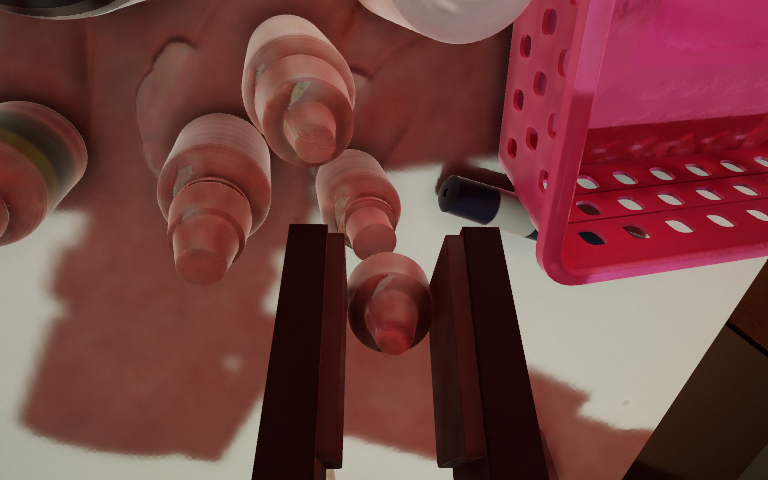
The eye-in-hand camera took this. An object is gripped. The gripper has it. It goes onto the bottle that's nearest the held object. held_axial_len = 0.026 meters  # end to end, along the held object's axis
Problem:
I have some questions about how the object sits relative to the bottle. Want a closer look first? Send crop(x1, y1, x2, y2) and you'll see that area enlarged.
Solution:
crop(210, 140, 500, 430)
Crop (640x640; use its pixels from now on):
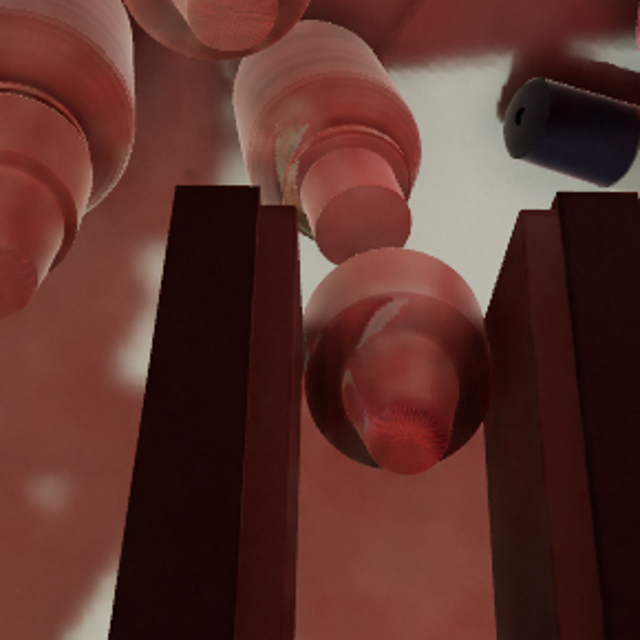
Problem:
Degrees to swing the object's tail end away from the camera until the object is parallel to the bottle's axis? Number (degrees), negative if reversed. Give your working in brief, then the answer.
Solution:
If it were straight, the object would be seen about 39° from end-on
It's seen about 19° from end-on
Its tail end leans 39 - 19 = 20° nearer to the camera, so its leading end points further from the camera
So: 20
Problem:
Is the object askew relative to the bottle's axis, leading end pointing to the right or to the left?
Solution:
Right
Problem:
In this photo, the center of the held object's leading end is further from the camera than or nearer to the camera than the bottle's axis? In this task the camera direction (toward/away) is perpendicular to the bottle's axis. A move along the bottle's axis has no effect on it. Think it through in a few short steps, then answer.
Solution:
Leading end at [392, 335], bottle at [364, 228]
Gap along the axis ≈ 28.5 mm
Pushed straight on, it lands at [341, 203]
Its miss has a component of 31.8 px nearer to the camera
Scale that way ≈ 6.67 px/mm
Offset = 31.8 / 6.67 = 4.8 mm
So: Nearer
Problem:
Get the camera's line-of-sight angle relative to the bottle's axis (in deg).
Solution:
33
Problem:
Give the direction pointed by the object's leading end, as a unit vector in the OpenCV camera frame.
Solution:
[-0.04, -0.22, 0.98]
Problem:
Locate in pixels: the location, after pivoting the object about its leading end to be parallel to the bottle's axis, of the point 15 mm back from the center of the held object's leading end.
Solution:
[429, 431]
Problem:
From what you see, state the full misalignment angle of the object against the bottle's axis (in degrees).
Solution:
20
